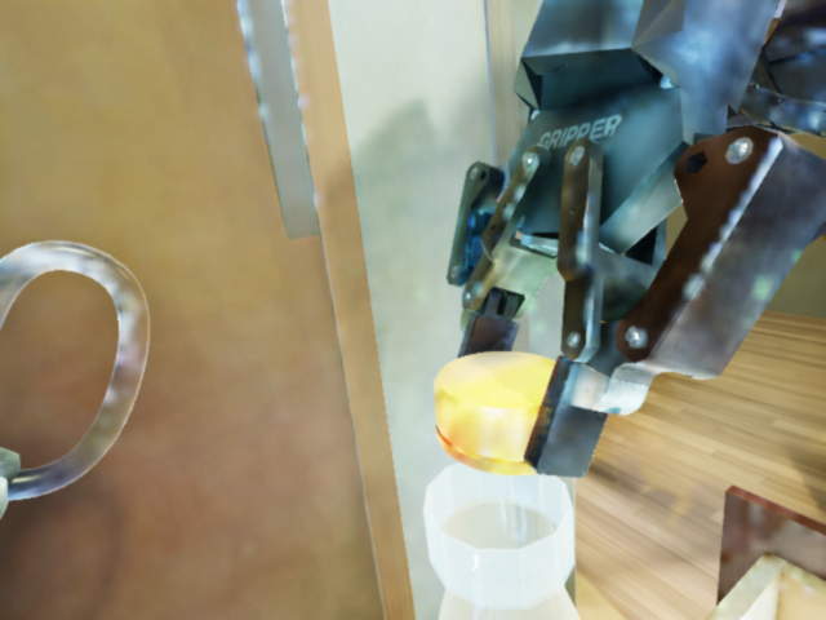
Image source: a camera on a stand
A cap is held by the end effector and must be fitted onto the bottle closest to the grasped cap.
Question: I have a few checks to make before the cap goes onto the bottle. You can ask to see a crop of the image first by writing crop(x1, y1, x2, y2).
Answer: crop(380, 300, 660, 580)
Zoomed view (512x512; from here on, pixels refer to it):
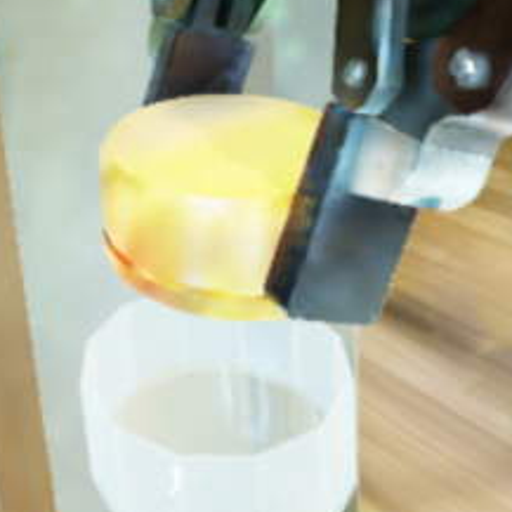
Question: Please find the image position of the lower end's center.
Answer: (231, 245)
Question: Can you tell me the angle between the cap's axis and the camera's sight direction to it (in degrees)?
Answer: 60
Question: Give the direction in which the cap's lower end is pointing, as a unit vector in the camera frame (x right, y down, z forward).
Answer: [0.08, 0.96, 0.26]
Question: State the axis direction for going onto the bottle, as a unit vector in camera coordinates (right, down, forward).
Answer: [0.11, 0.96, 0.27]
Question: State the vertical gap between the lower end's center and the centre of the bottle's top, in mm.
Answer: 6.1
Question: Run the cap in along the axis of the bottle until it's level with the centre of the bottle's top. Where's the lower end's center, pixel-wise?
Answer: (233, 270)
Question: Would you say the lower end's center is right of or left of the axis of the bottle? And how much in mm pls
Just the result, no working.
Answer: 5.3 mm right
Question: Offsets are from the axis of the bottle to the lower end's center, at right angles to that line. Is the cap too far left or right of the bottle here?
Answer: right
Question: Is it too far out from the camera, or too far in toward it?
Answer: Too far out from the camera, 27.9 mm.
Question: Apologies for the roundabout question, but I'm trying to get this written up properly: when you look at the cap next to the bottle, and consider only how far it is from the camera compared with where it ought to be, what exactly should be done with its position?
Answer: Move it closer to the camera
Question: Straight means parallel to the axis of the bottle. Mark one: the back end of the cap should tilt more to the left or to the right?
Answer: left
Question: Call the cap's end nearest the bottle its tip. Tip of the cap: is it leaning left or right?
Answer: Left.
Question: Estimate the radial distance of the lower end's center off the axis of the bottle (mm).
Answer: 28.4
